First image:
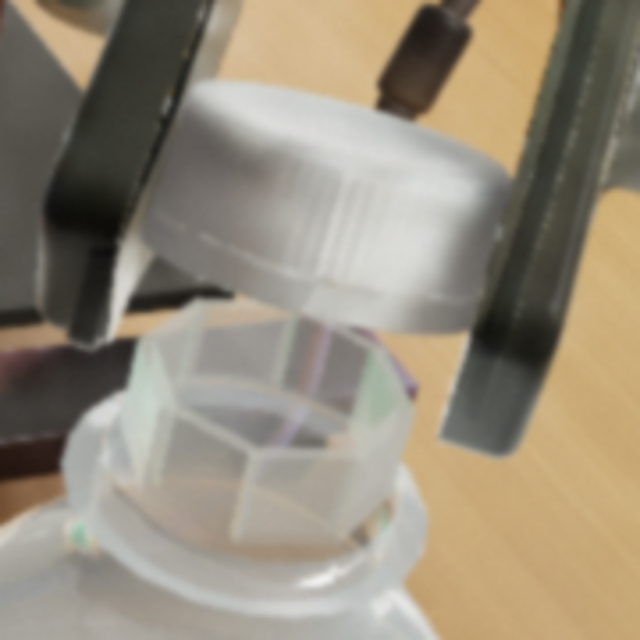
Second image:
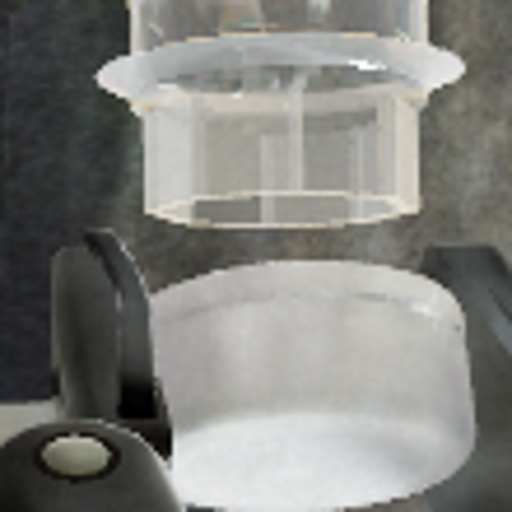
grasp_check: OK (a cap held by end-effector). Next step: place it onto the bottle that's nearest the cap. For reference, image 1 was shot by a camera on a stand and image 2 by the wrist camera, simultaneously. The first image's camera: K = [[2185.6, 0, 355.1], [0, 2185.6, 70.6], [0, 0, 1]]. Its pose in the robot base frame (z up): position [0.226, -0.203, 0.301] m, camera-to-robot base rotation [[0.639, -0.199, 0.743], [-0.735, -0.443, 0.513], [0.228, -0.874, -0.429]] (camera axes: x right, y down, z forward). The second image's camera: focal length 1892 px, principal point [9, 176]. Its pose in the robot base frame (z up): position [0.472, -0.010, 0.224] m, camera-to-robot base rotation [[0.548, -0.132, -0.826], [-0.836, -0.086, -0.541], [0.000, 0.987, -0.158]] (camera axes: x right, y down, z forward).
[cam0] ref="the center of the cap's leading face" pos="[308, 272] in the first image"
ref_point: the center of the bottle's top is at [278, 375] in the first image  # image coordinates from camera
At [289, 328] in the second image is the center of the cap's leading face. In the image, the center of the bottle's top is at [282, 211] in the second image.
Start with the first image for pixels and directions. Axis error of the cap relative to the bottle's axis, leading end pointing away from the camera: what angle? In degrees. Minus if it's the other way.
-18

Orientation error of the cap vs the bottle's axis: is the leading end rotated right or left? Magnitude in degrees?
left, 1°

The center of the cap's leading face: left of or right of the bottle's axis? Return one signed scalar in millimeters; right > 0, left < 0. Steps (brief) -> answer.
Leading end at [308, 272], bottle at [278, 375]
Gap along the axis ≈ 10.1 mm
Pushed straight on, it lands at [282, 374]
Its miss has a component of 3.5 px right
Scale that way ≈ 12.2 px/mm
Offset = 3.5 / 12.2 = 0.3 mm
Final answer: 0.3

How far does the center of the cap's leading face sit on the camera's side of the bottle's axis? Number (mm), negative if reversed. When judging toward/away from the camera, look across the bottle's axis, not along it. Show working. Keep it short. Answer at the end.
The first image: leading end at [308, 272], bottle at [278, 375]
The second image: leading end at [289, 328], bottle at [282, 211]
Let g be the gap along the axis, d the offset away from the first image's camera, and s the offset to the right in the first image
s ≈ 0.3 mm
In the first image it looks 8.5 mm out along the axis: 0.83 g + 0.55 d = 8.5
In the second image it looks 9.9 mm out along the axis: 0.99 g - 0.14 d + 0.02 s = 9.9
Solving: g = 10.0 mm, d = 0.3 mm
Final answer: -0.3
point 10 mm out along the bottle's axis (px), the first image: [304, 273]
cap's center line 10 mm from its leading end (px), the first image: [341, 153]
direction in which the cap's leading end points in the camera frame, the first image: [-0.26, 0.96, 0.14]
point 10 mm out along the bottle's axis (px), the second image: [285, 328]
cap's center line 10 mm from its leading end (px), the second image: [298, 441]
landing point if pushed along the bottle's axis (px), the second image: [286, 210]

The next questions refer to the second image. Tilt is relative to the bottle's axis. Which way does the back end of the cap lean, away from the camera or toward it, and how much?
Toward the camera, 17 degrees.

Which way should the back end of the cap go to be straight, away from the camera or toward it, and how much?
Away from the camera, 17 degrees.
